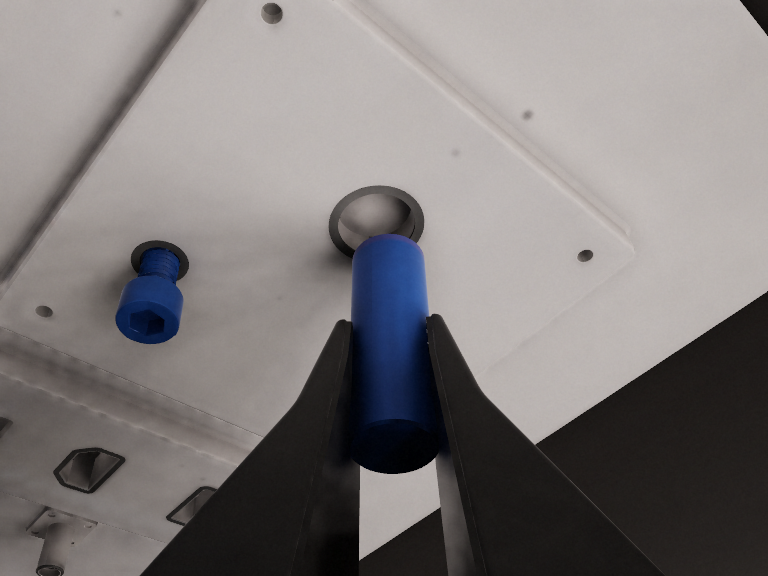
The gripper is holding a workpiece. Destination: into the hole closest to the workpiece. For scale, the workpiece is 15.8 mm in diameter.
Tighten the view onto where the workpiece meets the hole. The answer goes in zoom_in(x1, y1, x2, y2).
zoom_in(170, 110, 590, 530)
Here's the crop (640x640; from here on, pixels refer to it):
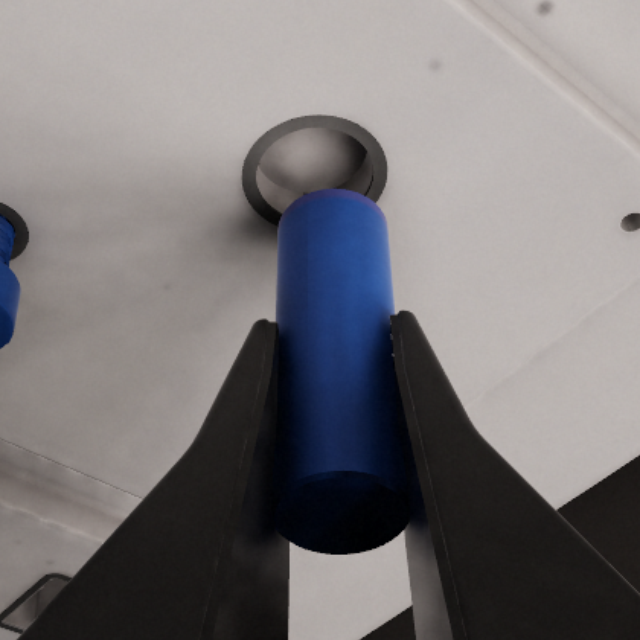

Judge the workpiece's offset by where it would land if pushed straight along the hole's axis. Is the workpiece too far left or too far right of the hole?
right

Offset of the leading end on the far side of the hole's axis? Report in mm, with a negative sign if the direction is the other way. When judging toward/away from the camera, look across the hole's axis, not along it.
5.2

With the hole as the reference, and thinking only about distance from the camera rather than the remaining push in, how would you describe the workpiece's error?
Further from the camera than the target

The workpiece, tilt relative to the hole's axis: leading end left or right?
Right

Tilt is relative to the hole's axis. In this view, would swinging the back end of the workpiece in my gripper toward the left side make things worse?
Yes
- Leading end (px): [332, 229]
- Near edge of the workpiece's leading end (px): [327, 186]
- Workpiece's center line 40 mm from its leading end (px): [339, 451]
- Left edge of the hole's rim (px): [256, 184]
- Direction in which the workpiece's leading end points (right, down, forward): [-0.01, -0.68, 0.73]
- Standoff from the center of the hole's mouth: 6.2 mm
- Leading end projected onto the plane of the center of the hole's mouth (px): [329, 202]
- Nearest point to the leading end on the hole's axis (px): [318, 203]
